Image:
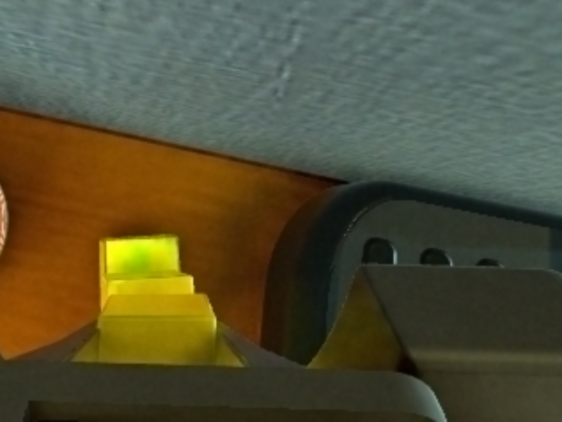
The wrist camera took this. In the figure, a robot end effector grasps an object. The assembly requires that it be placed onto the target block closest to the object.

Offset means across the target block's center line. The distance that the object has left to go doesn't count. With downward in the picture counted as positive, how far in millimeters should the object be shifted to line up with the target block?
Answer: -2.3 mm
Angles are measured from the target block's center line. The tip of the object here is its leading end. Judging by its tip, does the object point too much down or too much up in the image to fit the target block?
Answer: up
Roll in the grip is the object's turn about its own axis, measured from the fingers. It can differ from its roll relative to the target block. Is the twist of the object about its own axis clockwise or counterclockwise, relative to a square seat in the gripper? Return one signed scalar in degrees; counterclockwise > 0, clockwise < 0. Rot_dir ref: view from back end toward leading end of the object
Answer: 1.3
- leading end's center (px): [158, 344]
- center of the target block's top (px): [152, 328]
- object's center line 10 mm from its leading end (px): [158, 354]
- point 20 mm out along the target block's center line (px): [163, 339]
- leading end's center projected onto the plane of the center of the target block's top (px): [151, 335]
